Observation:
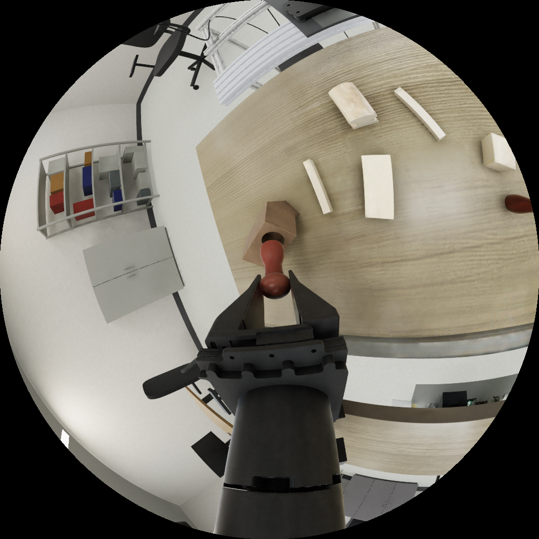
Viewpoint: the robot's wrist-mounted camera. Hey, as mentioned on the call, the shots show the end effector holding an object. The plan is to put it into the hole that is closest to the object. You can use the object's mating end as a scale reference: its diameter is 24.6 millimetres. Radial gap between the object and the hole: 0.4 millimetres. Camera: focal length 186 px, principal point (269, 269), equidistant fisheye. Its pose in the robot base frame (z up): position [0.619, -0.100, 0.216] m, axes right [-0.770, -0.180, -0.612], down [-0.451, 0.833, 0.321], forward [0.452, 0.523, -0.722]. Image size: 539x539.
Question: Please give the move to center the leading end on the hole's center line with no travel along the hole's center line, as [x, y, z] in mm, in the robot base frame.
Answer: [-0.3, 3.2, -1.7]

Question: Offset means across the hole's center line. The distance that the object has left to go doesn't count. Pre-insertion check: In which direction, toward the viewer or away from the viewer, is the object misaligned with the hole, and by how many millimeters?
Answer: Toward the viewer, 3.6 mm

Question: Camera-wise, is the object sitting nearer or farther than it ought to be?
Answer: nearer

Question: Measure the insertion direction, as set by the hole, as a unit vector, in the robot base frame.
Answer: [0.60, -0.32, -0.74]

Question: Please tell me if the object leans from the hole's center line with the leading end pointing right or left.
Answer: Left

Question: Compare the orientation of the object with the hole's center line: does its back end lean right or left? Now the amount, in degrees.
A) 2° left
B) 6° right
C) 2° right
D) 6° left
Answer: B
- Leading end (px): (271, 248)
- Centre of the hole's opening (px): (273, 240)
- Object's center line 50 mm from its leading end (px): (275, 288)
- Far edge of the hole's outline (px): (272, 249)
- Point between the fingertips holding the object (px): (276, 278)
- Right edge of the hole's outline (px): (284, 241)
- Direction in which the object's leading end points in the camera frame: [-0.06, -0.77, 0.63]
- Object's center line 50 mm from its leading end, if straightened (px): (269, 288)
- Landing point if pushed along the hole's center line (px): (272, 238)
